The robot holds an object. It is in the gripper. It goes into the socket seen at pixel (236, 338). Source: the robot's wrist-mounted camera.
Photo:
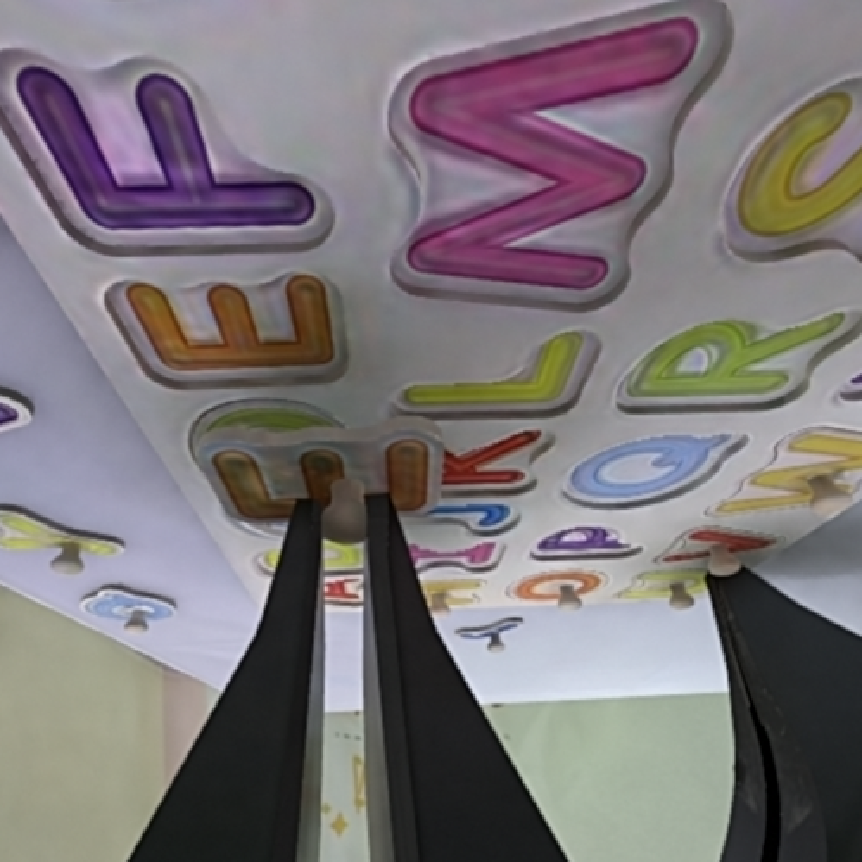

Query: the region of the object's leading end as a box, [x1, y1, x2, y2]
[199, 415, 442, 512]

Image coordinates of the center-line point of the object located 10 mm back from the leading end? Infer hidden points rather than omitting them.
(325, 514)

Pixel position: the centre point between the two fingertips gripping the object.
(346, 538)

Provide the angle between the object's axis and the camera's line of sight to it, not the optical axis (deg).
55.9

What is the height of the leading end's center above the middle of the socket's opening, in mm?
27.2

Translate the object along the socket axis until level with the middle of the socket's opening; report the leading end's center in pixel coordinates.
(329, 364)

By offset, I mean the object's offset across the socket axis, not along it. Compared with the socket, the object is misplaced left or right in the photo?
Right

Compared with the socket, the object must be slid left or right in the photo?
Left

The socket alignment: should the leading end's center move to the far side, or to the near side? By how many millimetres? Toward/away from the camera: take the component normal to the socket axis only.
4.5 mm to the near side

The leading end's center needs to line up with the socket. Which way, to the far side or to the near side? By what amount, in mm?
4.5 mm to the near side

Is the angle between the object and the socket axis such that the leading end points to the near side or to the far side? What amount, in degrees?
2.9 degrees to the far side

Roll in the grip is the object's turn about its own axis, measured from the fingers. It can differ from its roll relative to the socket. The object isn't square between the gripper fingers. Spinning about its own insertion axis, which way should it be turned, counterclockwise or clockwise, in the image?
clockwise

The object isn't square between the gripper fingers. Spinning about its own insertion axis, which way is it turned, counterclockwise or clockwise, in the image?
counterclockwise
